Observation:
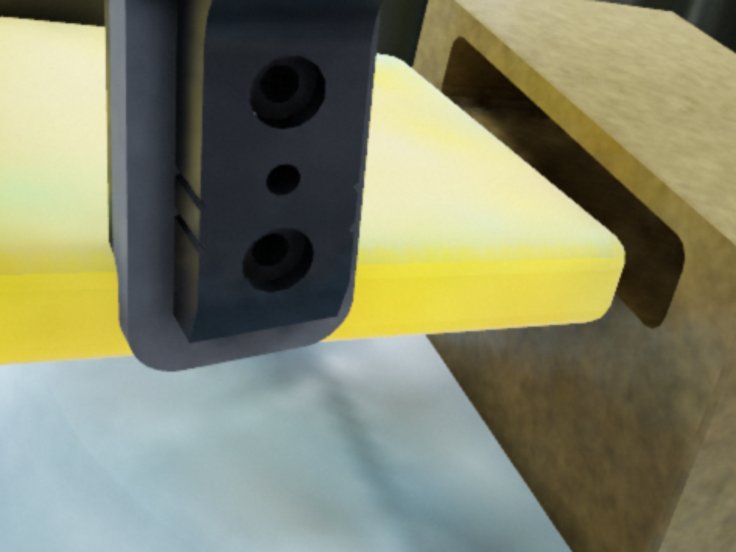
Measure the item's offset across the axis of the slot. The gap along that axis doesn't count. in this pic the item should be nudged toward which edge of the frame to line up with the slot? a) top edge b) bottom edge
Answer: a

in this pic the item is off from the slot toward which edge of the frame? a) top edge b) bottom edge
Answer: b

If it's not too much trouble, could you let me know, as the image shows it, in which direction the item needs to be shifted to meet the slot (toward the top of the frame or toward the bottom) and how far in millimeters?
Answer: Toward the top of the frame, 1.7 mm

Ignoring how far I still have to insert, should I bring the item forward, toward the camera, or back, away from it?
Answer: I should bring it forward.

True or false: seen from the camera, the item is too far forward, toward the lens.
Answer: False

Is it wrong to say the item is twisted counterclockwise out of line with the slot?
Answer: No

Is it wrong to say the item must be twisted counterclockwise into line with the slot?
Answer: Yes

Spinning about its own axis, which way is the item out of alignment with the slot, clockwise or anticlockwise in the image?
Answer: It's out anticlockwise.

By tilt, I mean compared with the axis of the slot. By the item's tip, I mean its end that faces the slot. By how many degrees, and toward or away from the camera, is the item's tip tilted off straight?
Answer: 4 degrees, away from the camera.

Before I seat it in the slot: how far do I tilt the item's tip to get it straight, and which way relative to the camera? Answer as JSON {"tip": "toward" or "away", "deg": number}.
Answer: {"tip": "toward", "deg": 4}
